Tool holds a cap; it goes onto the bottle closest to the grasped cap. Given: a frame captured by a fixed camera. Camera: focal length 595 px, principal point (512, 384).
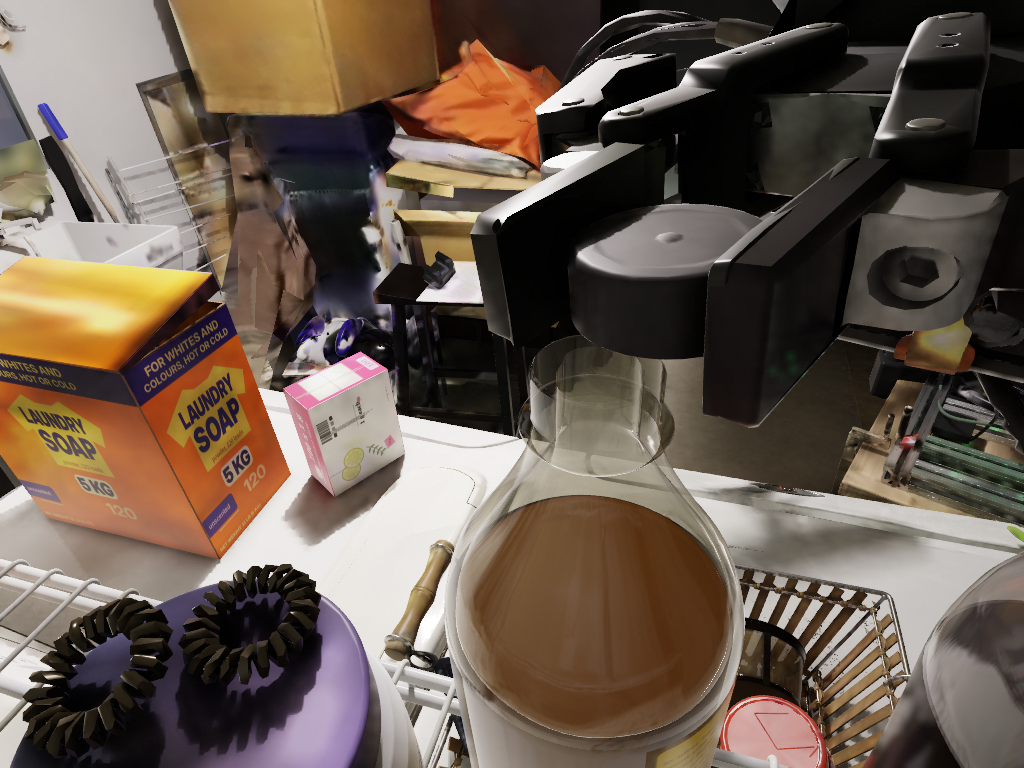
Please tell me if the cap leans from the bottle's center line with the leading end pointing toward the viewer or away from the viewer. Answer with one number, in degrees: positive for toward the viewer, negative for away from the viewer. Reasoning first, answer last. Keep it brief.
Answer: If it were straight, the cap would be seen about 63° from end-on
It's seen about 62° from end-on
Its top leans 63 - 62 = 1° toward the viewer, so its leading end points away from the viewer
So: -1
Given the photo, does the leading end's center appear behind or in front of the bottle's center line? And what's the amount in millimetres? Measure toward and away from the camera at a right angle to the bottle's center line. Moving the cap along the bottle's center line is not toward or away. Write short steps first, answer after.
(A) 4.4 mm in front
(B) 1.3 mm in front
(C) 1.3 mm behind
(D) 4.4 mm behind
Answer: Leading end at (668, 307), bottle at (596, 364)
Gap along the axis ≈ 14.0 mm
Pushed straight on, it lands at (661, 382)
Its miss has a component of 13.9 px toward the viewer
Scale that way ≈ 3.16 px/mm
Offset = 13.9 / 3.16 = 4.4 mm
So: A
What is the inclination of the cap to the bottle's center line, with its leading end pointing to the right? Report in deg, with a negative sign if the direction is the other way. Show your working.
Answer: Leading end at (668, 307)
10 mm back along its center line: (669, 247)
If it were straight, that would be at (674, 246)
The difference has a component of 5.2 px to the left
At about 7.06 px/mm, that's 5.2 / 7.06 = 0.7 mm
Its top leans asin(0.7 / 10) = 4° that way, so its leading end points to the right
So: 4
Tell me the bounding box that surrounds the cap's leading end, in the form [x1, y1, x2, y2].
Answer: [571, 266, 773, 360]
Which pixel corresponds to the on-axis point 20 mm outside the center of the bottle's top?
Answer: (598, 259)
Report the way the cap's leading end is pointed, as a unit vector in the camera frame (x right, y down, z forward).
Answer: [0.14, 0.82, 0.56]
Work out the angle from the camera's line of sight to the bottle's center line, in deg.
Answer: 57°
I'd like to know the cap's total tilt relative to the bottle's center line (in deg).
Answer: 4°
